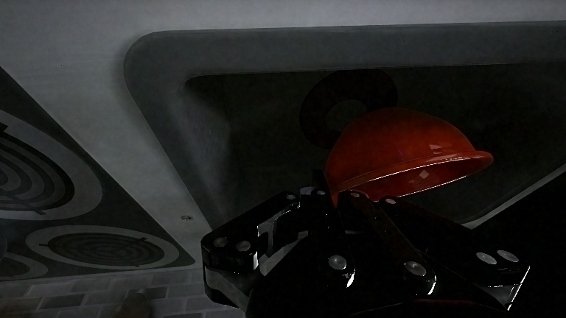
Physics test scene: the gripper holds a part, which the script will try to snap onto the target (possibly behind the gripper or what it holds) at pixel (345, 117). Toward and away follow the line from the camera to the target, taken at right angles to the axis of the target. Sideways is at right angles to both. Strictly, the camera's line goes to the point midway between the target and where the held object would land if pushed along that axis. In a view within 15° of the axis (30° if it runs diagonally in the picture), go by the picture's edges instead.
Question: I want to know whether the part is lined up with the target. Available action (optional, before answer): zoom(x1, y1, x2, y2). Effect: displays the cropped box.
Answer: zoom(280, 40, 470, 230)
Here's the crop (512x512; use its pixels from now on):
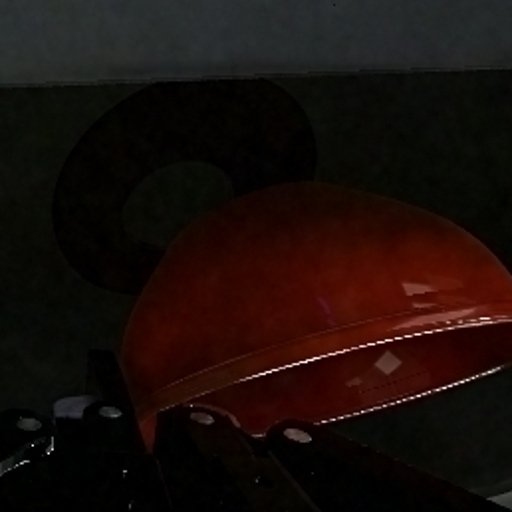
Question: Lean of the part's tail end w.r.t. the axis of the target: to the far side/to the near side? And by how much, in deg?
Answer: far side, 18°
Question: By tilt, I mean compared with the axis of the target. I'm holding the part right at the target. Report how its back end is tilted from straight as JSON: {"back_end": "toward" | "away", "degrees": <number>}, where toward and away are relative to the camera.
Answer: {"back_end": "away", "degrees": 18}
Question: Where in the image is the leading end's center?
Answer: [251, 232]
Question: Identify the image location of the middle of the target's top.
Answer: [177, 209]
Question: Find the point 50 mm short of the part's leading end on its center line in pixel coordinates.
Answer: [310, 389]
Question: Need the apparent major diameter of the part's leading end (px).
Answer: 193 px
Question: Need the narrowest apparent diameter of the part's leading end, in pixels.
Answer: 73 px
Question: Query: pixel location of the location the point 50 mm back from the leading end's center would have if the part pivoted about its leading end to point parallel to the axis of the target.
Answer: [322, 363]
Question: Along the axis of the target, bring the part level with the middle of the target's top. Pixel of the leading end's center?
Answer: [229, 192]
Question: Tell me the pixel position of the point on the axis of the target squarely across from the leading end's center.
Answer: [194, 250]
